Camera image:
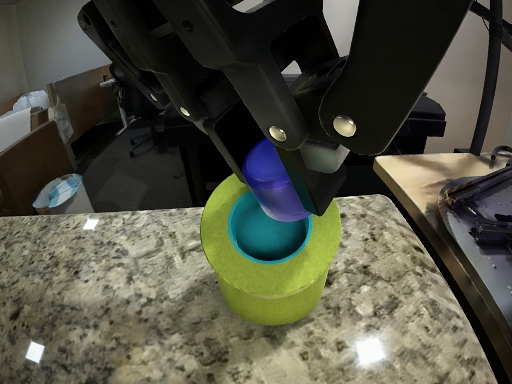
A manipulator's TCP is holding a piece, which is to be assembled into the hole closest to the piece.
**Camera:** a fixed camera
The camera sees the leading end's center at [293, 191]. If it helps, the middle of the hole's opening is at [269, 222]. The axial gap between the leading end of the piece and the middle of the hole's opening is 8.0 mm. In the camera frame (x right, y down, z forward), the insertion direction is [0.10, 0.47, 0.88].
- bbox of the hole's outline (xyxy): [231, 188, 308, 260]
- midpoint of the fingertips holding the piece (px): [290, 180]
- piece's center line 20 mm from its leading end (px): [278, 160]
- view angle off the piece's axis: 41 degrees
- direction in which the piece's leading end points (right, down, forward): [0.38, 0.59, 0.71]
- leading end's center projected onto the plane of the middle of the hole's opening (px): [292, 199]

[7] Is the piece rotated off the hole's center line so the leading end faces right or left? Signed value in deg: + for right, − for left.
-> +17

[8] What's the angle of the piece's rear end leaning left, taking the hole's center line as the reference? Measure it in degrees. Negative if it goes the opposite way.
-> +17

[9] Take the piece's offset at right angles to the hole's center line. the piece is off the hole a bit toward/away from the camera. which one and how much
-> away, 11 mm

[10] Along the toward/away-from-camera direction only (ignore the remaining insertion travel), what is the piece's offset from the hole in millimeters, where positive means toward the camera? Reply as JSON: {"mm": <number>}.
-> {"mm": -11}

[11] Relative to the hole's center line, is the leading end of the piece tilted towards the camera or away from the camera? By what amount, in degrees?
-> towards, 11 degrees
